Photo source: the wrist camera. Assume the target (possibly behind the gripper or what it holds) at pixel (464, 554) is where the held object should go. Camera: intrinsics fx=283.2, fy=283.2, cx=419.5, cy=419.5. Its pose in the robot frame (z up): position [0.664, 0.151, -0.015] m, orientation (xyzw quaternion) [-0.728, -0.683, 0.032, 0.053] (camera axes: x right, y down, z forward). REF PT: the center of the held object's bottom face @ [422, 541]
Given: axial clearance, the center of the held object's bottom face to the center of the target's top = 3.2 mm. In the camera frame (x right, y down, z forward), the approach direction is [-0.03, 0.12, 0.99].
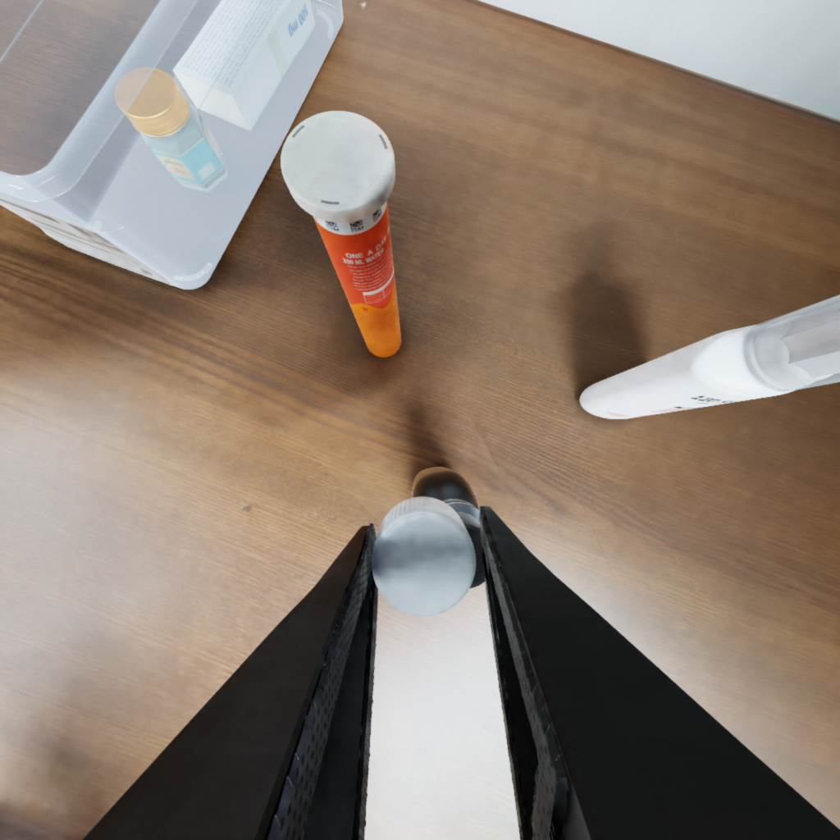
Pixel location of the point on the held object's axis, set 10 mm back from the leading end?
[423, 554]

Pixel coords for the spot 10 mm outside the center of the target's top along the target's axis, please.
[470, 566]

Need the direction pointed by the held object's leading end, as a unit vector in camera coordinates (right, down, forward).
[-0.02, 0.04, 1.00]

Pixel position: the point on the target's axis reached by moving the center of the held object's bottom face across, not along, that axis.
[466, 558]

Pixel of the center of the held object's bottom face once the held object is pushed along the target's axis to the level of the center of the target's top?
[422, 538]

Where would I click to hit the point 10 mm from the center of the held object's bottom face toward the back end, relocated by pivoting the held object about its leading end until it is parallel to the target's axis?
[423, 551]

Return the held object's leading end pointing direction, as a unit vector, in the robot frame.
[-0.08, 0.01, -1.00]

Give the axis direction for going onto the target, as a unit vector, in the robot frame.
[0.00, 0.00, -1.00]

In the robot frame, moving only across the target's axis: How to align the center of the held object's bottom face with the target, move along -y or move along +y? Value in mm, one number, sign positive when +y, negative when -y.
+14.4

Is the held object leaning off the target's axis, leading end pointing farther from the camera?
no

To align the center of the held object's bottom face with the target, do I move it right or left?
right

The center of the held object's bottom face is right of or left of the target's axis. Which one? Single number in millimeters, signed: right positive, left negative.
-12.3

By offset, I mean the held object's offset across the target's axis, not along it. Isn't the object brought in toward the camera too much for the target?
Yes

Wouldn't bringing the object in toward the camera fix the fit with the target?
No

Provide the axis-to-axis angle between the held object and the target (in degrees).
4.6
